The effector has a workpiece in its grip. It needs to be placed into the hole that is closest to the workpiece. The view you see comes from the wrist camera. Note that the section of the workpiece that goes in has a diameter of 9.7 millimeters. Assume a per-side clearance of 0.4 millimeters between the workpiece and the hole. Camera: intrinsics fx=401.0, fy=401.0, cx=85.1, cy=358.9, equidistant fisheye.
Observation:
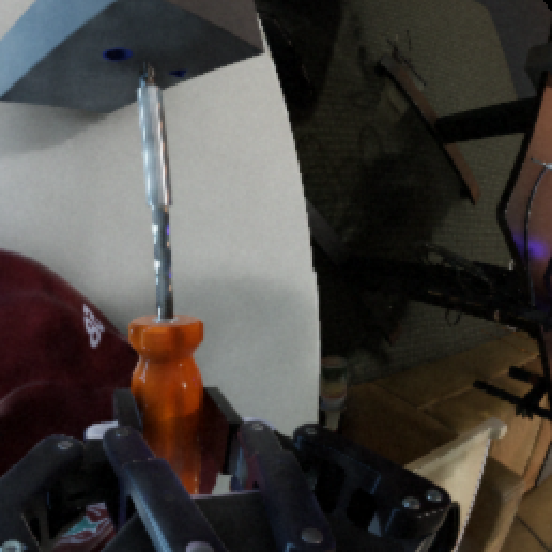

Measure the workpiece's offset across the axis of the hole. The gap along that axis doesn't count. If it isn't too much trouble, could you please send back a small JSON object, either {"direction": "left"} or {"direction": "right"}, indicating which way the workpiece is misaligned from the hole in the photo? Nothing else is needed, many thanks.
{"direction": "right"}
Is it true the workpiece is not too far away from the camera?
Yes
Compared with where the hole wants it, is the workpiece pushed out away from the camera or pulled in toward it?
Pulled in
